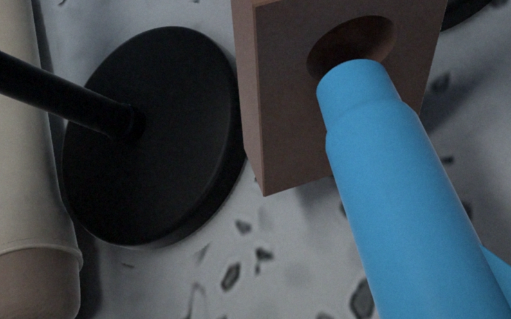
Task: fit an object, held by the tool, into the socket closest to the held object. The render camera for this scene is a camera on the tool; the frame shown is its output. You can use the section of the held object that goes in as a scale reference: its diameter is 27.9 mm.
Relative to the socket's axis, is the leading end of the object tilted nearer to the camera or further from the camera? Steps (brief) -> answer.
If it were straight, the object would be seen about 58° from end-on
It's seen about 53° from end-on
Its tail end leans 58 - 53 = 5° nearer to the camera, so its leading end points further from the camera
Answer: Further
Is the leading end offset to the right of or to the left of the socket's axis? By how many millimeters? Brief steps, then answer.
Leading end at (350, 81), socket at (352, 50)
Gap along the axis ≈ 10.4 mm
Pushed straight in, it lands at (337, 56)
Its miss has a component of 16.0 px to the left
Scale that way ≈ 3.16 px/mm
Offset = 16.0 / 3.16 = 5.1 mm
Answer: Left, 5.1 mm
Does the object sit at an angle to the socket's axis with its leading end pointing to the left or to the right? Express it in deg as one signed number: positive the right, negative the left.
4
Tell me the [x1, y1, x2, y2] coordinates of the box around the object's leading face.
[314, 55, 384, 105]
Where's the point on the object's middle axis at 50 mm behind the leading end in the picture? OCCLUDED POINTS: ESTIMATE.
(405, 216)
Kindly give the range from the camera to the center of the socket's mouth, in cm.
24.9 cm
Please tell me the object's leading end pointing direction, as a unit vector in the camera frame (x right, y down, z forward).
[-0.26, -0.76, 0.59]
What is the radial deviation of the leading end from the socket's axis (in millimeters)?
5.1 mm
